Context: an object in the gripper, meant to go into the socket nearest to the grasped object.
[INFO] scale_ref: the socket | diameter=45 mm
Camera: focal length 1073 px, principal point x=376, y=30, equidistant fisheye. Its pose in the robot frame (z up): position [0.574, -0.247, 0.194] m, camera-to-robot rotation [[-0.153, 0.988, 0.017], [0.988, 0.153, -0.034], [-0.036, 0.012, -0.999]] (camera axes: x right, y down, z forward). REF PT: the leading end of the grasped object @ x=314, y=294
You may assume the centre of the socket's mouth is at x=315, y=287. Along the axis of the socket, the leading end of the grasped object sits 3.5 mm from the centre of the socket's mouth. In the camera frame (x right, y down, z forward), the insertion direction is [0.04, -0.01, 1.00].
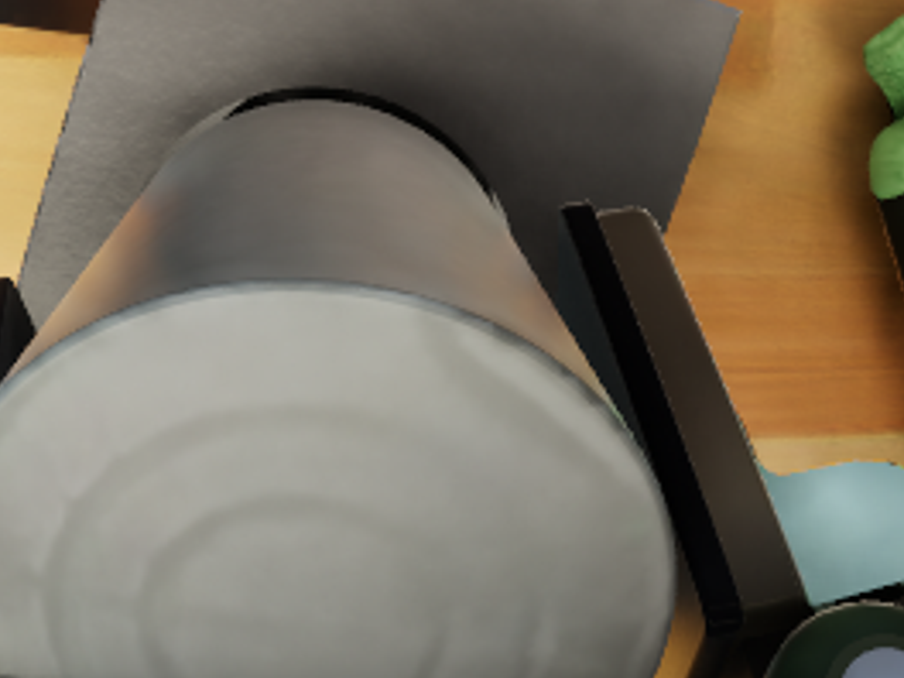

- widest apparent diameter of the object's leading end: 391 px
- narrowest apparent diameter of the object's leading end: 366 px
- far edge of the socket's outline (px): x=252, y=457
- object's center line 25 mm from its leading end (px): x=310, y=386
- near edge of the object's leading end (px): x=382, y=111
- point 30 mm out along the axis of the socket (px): x=283, y=373
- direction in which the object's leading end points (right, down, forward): [-0.04, -0.08, 1.00]
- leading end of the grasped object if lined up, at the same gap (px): x=312, y=295
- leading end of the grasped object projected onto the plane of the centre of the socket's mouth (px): x=317, y=286
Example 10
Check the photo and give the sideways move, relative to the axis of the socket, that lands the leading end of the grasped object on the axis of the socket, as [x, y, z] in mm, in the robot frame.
[0.2, -0.2, 0.0]
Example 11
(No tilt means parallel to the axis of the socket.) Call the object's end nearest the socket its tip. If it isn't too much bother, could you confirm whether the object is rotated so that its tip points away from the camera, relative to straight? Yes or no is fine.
No
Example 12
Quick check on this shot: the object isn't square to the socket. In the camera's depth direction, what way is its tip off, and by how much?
Toward the camera, 2°
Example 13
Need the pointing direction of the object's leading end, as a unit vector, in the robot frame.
[-0.06, -0.09, -0.99]
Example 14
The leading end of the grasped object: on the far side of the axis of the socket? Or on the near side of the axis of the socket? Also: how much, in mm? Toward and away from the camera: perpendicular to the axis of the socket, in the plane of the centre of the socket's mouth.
near side, 0.2 mm
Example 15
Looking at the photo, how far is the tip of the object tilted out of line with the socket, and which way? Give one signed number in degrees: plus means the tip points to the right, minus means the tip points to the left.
-5°
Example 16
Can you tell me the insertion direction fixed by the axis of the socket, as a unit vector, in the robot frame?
[0.00, 0.00, -1.00]
